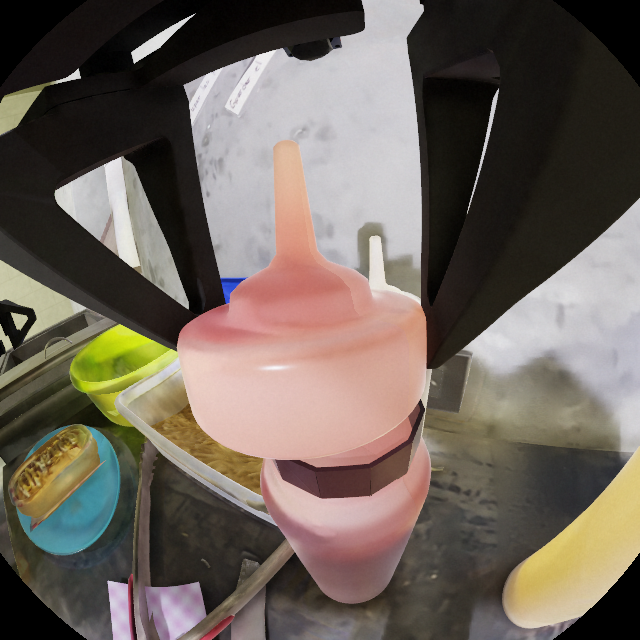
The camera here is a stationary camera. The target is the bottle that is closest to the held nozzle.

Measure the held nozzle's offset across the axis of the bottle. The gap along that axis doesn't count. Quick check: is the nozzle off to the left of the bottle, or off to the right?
It's off to the left.
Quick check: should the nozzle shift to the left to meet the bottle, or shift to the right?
It should shift to the right.
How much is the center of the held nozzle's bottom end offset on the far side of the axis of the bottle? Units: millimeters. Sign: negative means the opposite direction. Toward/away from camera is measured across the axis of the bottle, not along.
-9.2
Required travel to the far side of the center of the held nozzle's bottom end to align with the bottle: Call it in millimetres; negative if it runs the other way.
+9.2
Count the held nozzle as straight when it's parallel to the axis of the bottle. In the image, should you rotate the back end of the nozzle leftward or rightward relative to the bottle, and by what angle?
Leftward, 1.8°
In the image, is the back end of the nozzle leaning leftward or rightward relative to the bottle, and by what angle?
Rightward, 1.8°
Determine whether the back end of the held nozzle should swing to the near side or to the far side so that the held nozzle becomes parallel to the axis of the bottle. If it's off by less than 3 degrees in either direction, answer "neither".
Near side
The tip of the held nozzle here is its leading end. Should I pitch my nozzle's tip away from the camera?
Yes.
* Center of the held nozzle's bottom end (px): (309,377)
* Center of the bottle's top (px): (340,403)
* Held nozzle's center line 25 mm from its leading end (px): (297,271)
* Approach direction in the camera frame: [0.12, 0.91, 0.39]
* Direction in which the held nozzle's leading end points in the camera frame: [0.09, 0.96, 0.26]
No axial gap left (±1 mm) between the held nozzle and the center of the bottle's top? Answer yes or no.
No
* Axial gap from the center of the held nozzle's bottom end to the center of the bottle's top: 17.4 mm
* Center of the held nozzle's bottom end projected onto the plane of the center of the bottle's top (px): (318,428)
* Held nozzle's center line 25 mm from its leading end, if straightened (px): (292,274)
